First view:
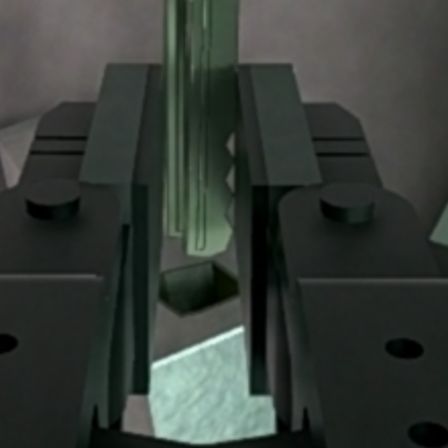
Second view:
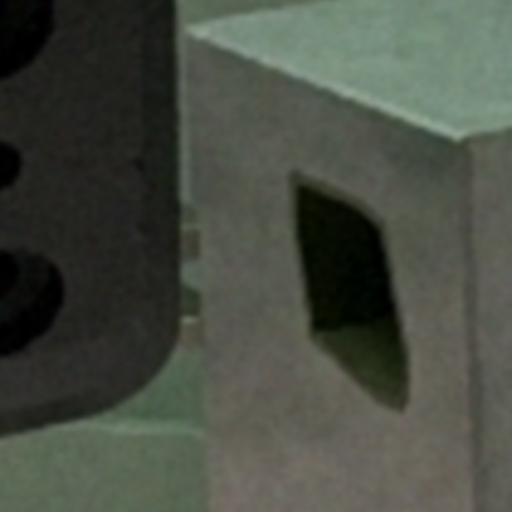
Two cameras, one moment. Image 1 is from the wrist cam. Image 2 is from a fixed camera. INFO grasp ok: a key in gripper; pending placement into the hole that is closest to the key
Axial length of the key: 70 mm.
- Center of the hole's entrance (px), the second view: (349, 291)
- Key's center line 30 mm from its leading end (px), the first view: (198, 36)
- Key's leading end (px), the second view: (201, 269)
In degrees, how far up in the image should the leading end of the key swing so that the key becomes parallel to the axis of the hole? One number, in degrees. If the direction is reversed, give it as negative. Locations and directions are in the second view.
6
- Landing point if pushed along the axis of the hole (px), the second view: (345, 240)
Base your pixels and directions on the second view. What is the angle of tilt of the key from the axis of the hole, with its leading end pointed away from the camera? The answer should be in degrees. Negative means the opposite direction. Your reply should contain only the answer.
-6
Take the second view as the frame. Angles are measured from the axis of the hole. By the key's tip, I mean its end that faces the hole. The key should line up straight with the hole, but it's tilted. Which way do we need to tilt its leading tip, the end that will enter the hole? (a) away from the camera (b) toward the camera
a
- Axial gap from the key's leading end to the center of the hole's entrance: 8.2 mm
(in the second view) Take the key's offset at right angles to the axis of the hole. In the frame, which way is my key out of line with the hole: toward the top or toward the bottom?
top
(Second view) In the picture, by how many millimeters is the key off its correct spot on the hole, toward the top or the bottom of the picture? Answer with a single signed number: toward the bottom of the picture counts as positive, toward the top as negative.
-2.6 mm
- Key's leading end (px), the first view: (195, 245)
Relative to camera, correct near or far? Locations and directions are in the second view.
Far
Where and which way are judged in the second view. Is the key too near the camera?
Yes
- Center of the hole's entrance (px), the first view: (194, 286)
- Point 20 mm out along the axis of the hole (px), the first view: (172, 157)
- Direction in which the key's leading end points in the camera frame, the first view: [0.00, 0.92, 0.38]
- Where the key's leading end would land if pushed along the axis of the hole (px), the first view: (203, 297)
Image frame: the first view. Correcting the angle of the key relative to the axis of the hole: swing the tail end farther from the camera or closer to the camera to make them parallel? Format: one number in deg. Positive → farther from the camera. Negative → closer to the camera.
1
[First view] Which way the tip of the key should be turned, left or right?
It should be turned to the right.
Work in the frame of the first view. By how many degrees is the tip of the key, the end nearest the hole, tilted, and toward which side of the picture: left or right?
9° to the left
